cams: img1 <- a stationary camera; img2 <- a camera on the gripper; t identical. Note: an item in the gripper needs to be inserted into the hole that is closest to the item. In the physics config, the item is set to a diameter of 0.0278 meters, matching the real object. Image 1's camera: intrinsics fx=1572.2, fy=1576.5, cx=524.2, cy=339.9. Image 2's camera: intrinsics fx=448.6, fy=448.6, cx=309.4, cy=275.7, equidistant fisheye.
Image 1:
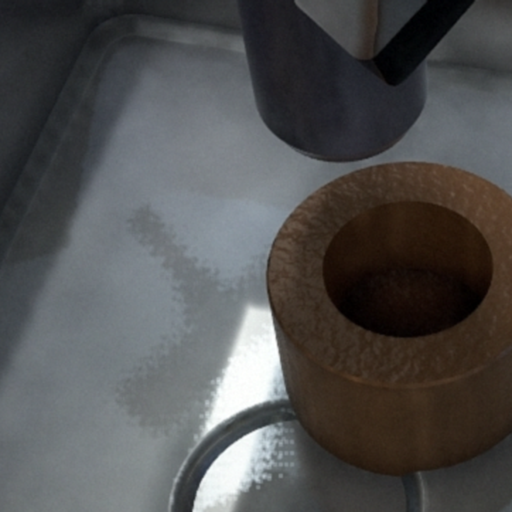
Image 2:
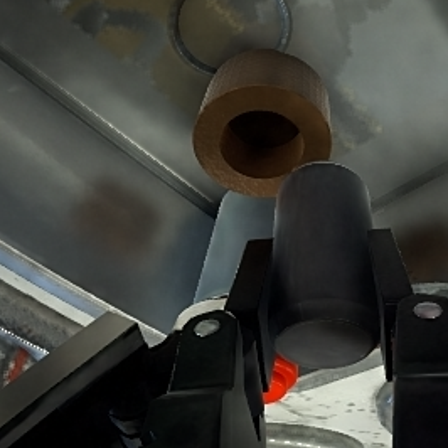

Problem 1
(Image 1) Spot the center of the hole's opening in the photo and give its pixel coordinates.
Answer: (408, 267)

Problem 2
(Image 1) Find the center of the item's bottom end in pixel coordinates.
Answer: (343, 105)

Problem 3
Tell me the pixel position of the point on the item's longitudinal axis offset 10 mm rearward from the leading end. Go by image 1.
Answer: (338, 63)

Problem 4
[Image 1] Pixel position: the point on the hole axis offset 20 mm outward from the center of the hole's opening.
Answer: (403, 190)

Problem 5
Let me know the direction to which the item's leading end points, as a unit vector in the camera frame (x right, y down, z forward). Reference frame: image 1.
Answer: [-0.02, 0.54, 0.84]

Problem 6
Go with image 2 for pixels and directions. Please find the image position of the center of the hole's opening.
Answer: (261, 146)

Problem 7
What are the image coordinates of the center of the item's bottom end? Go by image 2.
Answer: (322, 191)

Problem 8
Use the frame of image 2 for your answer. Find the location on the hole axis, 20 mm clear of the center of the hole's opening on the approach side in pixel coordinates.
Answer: (256, 184)

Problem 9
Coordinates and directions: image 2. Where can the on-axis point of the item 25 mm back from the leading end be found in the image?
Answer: (323, 251)

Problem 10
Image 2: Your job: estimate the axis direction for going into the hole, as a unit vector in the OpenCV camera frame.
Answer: [-0.01, -0.78, 0.62]

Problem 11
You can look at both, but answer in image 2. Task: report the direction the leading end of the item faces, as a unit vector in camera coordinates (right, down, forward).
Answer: [0.01, -0.77, 0.64]

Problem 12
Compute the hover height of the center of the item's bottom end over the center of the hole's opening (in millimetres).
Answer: 20.2

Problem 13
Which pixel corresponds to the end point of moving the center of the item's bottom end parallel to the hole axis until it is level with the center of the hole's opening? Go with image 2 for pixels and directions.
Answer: (321, 153)

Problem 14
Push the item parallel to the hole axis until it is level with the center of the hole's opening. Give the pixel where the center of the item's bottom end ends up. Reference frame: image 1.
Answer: (351, 186)

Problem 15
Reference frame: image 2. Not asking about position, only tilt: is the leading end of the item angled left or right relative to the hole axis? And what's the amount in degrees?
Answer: 1° right

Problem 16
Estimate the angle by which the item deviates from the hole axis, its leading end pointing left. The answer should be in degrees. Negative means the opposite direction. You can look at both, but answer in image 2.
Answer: -1

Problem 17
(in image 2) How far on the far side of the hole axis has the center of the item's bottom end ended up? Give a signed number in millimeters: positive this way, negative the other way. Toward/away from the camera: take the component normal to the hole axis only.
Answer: 1.9

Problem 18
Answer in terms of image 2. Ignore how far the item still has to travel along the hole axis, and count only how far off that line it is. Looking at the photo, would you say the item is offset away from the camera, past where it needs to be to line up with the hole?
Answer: Yes

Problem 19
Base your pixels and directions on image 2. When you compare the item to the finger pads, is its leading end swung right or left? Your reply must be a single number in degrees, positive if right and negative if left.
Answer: 1

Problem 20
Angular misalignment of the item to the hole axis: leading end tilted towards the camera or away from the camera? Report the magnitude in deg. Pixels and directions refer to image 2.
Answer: 1° away

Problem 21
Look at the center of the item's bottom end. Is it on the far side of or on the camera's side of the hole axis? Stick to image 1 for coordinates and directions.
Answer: far side

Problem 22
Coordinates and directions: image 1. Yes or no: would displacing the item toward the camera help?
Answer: Yes
